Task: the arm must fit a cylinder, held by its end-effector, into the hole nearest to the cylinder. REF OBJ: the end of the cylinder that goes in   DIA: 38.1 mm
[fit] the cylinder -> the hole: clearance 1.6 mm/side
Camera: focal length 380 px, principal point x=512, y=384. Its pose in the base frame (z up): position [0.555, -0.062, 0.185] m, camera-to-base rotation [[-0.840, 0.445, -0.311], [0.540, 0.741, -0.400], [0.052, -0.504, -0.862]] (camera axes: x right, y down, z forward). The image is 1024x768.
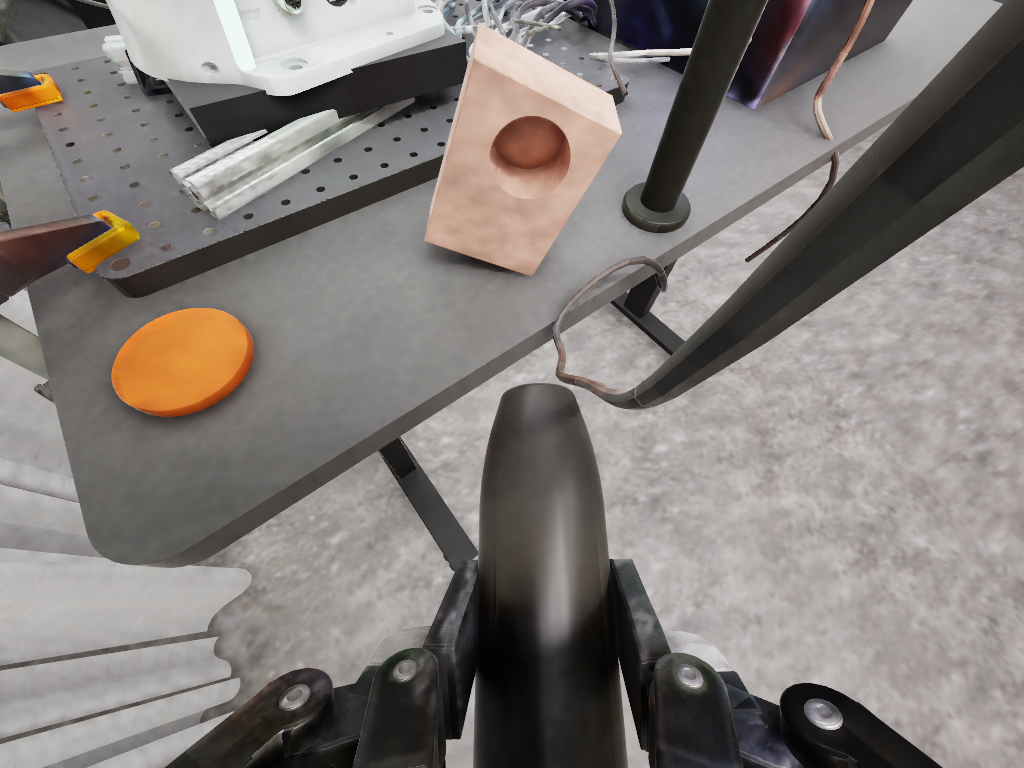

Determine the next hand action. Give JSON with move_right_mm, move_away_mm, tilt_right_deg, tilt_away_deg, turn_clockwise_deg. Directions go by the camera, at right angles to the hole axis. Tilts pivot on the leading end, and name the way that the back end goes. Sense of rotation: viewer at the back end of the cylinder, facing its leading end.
{"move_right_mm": -0.6, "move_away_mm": -7.8, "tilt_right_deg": 0, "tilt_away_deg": -10, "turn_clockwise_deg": 0}

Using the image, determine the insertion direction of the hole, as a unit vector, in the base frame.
[-0.55, -0.84, 0.00]
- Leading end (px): x=537, y=393
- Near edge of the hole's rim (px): x=528, y=115
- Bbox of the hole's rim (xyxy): [489, 115, 570, 198]
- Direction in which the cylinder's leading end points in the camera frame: [0.00, -0.93, 0.36]
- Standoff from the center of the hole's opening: 129.4 mm
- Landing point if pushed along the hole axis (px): x=531, y=176
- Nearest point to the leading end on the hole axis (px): x=535, y=381
